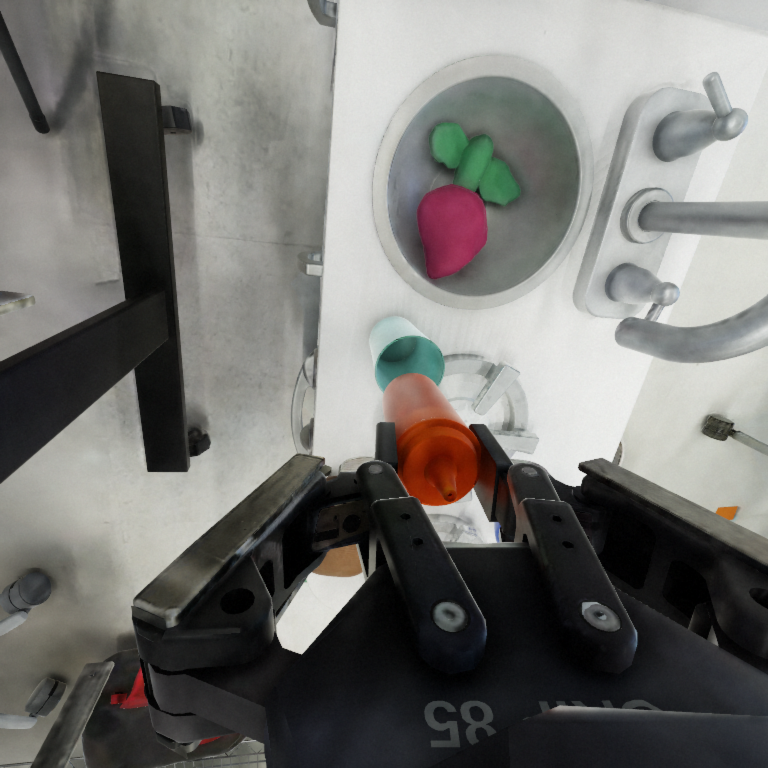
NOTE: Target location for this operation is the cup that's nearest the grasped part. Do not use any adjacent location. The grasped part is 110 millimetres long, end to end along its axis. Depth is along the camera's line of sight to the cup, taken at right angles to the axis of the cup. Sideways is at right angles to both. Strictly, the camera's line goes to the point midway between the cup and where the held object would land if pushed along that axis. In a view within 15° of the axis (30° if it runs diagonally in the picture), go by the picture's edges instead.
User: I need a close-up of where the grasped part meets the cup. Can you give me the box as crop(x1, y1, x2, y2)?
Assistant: crop(300, 320, 630, 650)
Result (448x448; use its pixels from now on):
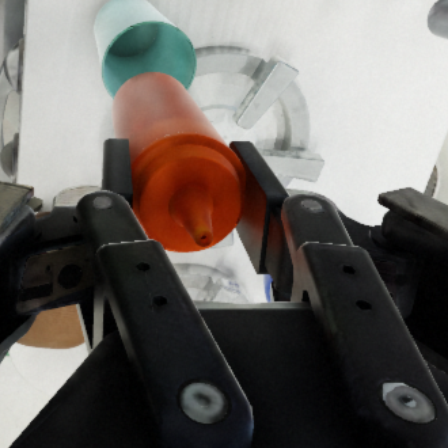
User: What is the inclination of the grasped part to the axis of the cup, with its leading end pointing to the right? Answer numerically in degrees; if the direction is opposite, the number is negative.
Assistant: 0
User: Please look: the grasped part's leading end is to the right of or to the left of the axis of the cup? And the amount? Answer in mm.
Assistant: 8 mm left
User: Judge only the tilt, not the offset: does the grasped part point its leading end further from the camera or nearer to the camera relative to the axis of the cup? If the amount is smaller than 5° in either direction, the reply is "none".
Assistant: Further
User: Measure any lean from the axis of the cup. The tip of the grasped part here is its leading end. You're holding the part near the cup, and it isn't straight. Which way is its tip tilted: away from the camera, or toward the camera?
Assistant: away
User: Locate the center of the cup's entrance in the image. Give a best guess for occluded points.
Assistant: (149, 68)
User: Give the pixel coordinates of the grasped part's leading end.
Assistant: (151, 110)
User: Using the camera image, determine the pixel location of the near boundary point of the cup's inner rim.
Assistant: (130, 29)
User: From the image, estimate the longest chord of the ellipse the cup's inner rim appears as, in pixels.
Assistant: 93
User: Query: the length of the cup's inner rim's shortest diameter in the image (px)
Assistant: 84
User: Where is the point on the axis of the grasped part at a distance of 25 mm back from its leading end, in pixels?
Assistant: (158, 128)
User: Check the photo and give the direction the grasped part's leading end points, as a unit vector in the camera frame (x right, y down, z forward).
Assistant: [-0.05, -0.23, 0.97]
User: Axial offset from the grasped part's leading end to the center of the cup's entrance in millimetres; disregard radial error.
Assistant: 39 mm
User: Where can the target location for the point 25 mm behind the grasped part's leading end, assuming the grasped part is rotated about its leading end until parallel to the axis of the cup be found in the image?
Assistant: (164, 139)
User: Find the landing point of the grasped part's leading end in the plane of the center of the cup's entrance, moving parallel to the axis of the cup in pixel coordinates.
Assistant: (134, 75)
